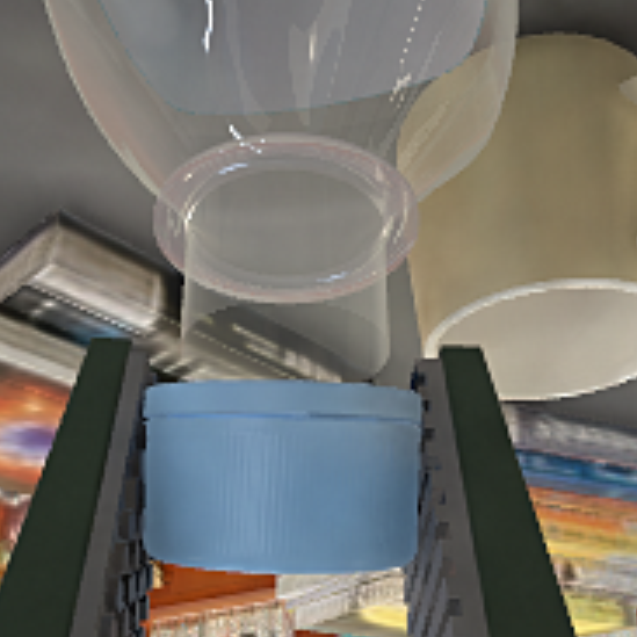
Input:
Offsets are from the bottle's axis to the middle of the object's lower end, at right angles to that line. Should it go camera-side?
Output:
No.
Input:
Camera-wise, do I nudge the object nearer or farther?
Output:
farther
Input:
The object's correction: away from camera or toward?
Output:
Away from the camera.
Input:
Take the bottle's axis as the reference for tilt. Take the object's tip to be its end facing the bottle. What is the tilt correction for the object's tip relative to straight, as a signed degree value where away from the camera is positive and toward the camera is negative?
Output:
+20°
